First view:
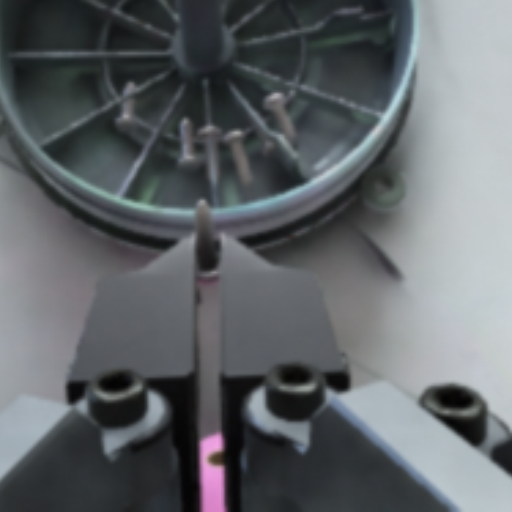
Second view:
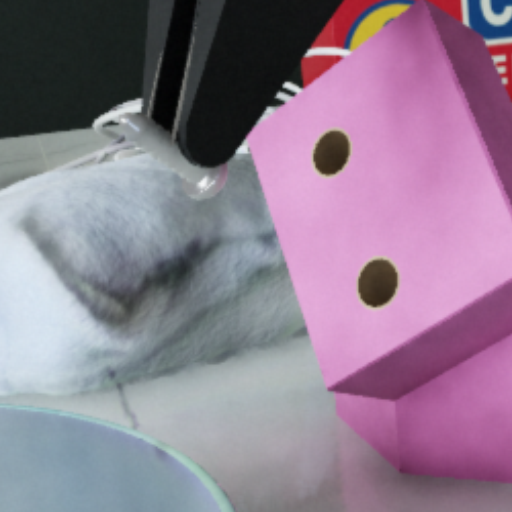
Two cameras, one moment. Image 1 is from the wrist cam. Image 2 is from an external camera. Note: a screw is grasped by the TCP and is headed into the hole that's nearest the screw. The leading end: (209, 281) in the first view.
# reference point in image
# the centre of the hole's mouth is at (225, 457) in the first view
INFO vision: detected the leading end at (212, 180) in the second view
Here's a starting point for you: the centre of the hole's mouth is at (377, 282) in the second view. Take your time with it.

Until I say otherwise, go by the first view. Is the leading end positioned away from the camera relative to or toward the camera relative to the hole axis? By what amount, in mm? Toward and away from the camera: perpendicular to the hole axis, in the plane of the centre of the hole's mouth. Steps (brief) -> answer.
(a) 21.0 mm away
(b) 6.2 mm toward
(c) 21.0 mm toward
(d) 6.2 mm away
The first view: leading end at (209, 281), hole at (225, 457)
The second view: leading end at (212, 180), hole at (377, 282)
Let g be the gap along the axis, d the offset away from the first view's camera, and s the offset to the right in the first view
s ≈ -0.2 mm
In the first view it looks 29.0 mm out along the axis: 0.91 g + 0.41 d = 29.0
In the second view it looks -6.2 mm across the axis (down is positive): 0.99 d + 0.15 s = -6.2
Solving: g = 34.7 mm, d = -6.2 mm
=> b
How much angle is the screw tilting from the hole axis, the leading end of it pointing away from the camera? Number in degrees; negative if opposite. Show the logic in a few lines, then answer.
If it were straight, the screw would be seen about 78° from end-on
It's seen about 65° from end-on
Its rear end leans 78 - 65 = 13° toward the camera, so its leading end points away from the camera
=> 13
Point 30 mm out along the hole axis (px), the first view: (212, 298)
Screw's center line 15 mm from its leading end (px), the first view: (202, 201)
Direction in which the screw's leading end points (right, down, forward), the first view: [0.08, 0.97, 0.22]
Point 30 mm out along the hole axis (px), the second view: (229, 240)
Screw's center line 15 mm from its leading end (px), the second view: (122, 117)
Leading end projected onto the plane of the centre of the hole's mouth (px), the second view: (386, 239)
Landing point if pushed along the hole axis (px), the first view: (225, 473)
